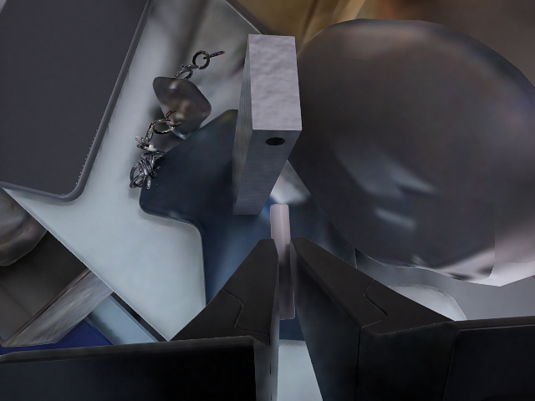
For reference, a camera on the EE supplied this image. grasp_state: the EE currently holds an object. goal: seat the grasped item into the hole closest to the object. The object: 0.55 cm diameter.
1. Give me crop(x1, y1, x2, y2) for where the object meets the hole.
crop(140, 110, 410, 380)
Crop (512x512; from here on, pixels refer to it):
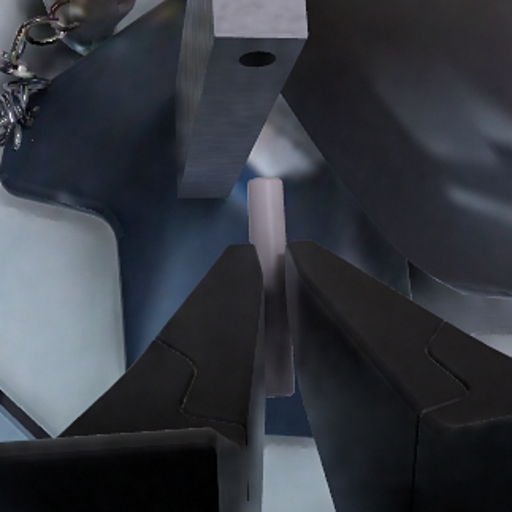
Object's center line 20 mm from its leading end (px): (271, 308)
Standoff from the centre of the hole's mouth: 19.9 mm
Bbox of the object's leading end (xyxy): [247, 176, 281, 183]
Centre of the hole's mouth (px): (257, 59)
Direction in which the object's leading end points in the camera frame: [-0.05, -0.98, 0.20]
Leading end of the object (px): (264, 179)
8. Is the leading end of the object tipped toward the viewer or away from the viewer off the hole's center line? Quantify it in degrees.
Toward, 4°
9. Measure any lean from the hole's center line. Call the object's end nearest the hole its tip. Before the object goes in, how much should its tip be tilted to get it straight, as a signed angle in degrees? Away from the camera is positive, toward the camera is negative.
+4°
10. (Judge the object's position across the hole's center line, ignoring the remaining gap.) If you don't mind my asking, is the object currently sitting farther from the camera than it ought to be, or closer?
farther
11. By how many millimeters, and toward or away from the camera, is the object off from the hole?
1.7 mm away from the camera.
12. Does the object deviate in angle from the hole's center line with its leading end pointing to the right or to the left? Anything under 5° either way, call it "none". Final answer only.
none
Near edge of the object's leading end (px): (264, 176)
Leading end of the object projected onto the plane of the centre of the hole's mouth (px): (257, 63)
